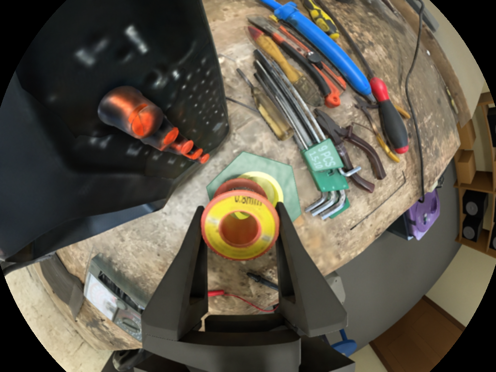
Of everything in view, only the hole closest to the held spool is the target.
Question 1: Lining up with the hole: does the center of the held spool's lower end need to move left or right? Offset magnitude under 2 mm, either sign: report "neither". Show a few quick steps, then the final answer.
Leading end at [240, 206], hole at [255, 201]
Gap along the axis ≈ 29.0 mm
Pushed straight in, it lands at [241, 199]
Its miss has a component of 14.2 px left
Scale that way ≈ 1.03 px/mm
Offset = 14.2 / 1.03 = 13.8 mm
So: Right
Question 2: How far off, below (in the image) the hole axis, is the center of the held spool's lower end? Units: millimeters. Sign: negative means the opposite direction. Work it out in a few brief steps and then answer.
Leading end at [240, 206], hole at [255, 201]
Gap along the axis ≈ 29.0 mm
Pushed straight in, it lands at [241, 199]
Its miss has a component of 1.3 px up in the image
Scale that way ≈ 1.01 px/mm
Offset = 1.3 / 1.01 = 1.3 mm
So: -1.3
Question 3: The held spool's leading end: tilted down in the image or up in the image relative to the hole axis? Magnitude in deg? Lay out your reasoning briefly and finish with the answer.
Leading end at [240, 206]
30 mm back along its center line: [239, 220]
If it were straight, that would be at [239, 216]
The difference has a component of 4.3 px down in the image
At about 1.47 px/mm, that's 4.3 / 1.47 = 2.9 mm
Its rear end leans asin(2.9 / 30) = 6° that way, so its leading end points up in the image
So: Up, 6 degrees
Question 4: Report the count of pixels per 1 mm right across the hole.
1.0
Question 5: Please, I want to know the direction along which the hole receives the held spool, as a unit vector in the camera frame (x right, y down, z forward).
[-0.02, -0.10, 0.99]
